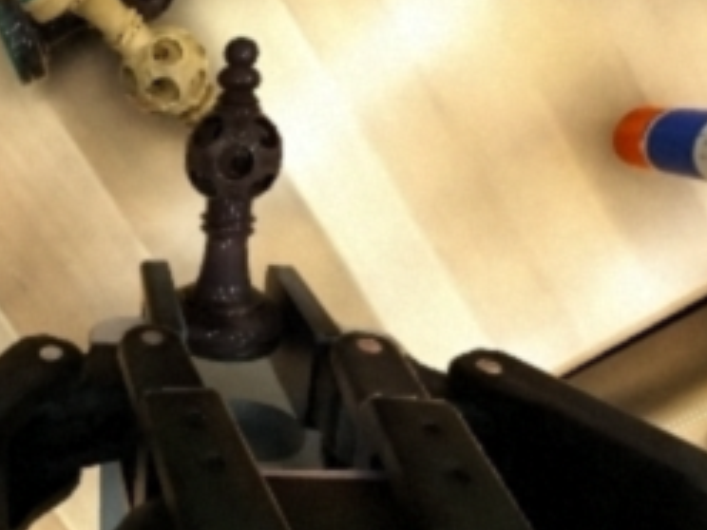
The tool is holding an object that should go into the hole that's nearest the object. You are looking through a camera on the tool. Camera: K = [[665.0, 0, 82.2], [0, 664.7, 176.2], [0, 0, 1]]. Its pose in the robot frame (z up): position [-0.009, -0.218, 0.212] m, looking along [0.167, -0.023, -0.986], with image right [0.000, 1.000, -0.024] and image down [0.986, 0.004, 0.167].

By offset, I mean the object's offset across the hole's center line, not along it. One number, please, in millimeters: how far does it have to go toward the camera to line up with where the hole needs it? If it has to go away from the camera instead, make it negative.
-6.6 mm
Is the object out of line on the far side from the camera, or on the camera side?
On the camera side, 6.6 mm.
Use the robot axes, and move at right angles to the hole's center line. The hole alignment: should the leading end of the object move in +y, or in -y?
+y
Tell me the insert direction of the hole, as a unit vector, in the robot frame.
[1.00, 0.00, 0.00]
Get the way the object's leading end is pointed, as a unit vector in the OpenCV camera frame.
[-0.01, 0.98, 0.21]
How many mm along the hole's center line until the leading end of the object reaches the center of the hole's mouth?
26.5 mm
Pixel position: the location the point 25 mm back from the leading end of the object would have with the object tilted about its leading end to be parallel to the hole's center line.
[224, 232]
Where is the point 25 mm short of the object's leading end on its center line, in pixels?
[225, 234]
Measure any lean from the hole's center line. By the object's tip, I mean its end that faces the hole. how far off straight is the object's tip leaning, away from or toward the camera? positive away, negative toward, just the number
+3°
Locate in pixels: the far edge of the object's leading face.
[222, 311]
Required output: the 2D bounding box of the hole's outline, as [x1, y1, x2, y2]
[185, 398, 306, 462]
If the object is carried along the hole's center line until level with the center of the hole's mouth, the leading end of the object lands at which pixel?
[215, 438]
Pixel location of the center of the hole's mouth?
[244, 427]
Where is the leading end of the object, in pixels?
[220, 335]
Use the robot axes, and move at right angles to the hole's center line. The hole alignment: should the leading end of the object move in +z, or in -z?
-z
